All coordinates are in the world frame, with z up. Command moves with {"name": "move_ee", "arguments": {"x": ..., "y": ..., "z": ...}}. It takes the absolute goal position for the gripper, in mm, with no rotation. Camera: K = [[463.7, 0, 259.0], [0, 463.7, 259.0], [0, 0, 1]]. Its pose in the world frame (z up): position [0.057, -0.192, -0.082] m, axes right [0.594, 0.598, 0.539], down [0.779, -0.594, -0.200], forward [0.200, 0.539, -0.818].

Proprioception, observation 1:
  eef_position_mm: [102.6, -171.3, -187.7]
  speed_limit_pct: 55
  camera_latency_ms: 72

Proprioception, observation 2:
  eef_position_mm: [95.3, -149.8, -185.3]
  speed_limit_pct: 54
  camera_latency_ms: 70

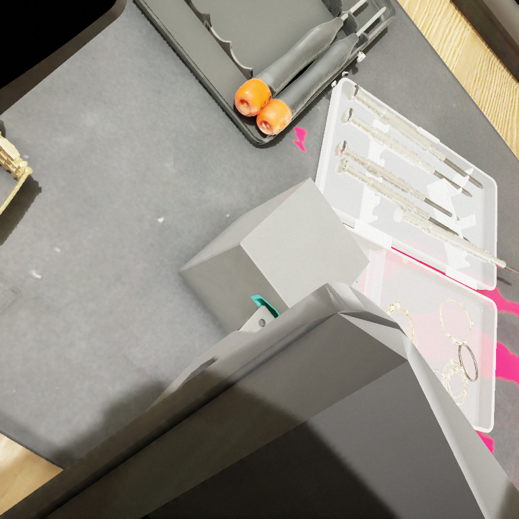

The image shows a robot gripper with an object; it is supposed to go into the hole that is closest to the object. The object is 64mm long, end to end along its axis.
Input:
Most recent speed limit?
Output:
54%

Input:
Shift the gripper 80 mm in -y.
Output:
{"name": "move_ee", "arguments": {"x": 95.3, "y": -229.8, "z": -185.3}}

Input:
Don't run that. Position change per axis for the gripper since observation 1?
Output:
[-7.3, 21.5, 2.4]

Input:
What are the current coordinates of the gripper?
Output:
[95.3, -149.8, -185.3]
